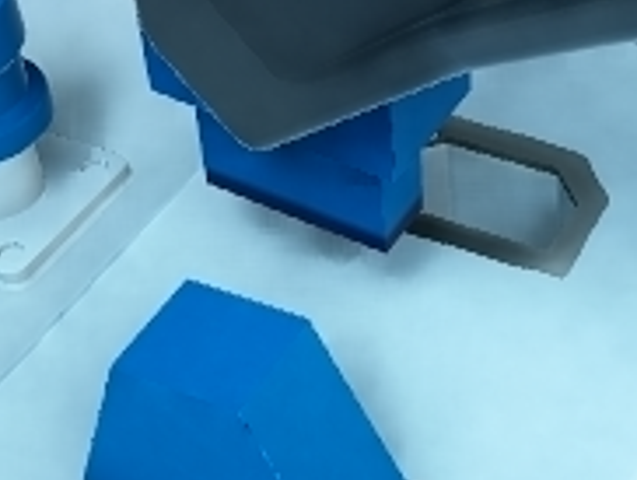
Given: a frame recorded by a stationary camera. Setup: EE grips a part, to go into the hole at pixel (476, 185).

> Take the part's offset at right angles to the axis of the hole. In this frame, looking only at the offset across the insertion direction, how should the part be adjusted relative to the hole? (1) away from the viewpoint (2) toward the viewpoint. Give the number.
1

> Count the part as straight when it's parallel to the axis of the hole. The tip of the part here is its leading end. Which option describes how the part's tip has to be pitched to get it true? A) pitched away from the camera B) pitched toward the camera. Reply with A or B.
B

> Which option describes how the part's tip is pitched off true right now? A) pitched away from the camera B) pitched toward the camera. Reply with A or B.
A

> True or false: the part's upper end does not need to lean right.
true

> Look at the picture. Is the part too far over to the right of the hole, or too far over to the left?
left
